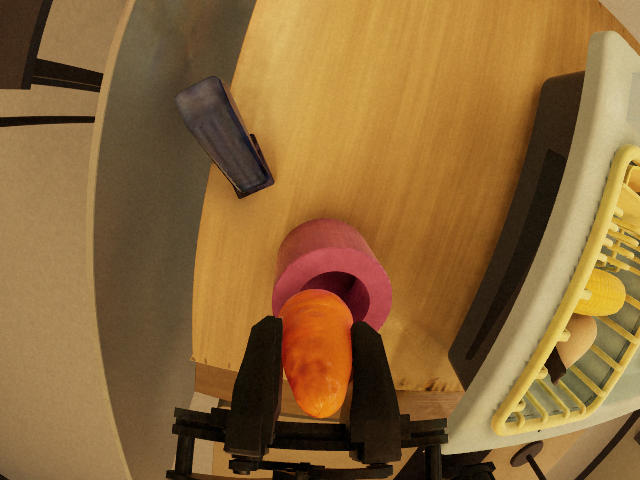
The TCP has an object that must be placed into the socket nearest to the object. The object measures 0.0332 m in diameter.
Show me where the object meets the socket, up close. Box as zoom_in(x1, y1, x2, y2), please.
zoom_in(200, 220, 440, 460)
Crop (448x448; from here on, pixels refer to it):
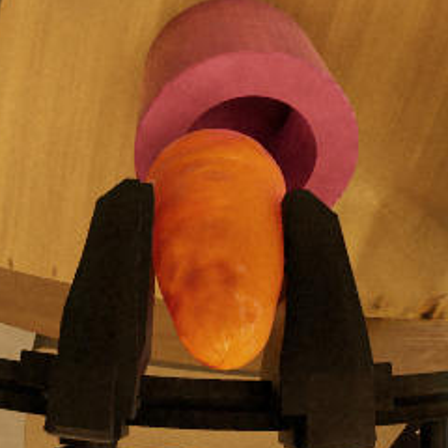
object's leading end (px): [213, 185]
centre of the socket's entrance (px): [248, 158]
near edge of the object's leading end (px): [202, 127]
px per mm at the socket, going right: 3.9
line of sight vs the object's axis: 29 deg
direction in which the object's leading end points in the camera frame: [-0.05, -0.25, 0.97]
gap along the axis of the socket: 11 mm
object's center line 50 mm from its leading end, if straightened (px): [233, 337]
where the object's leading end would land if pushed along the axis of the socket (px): [211, 162]

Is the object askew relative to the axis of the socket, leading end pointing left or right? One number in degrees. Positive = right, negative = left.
1

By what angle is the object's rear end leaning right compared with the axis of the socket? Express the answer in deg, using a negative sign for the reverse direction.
-1

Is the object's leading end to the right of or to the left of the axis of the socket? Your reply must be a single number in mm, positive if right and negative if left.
-10

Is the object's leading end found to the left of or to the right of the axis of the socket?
left

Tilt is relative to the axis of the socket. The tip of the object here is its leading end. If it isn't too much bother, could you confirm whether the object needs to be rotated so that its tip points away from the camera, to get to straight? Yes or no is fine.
No
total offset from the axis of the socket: 10 mm
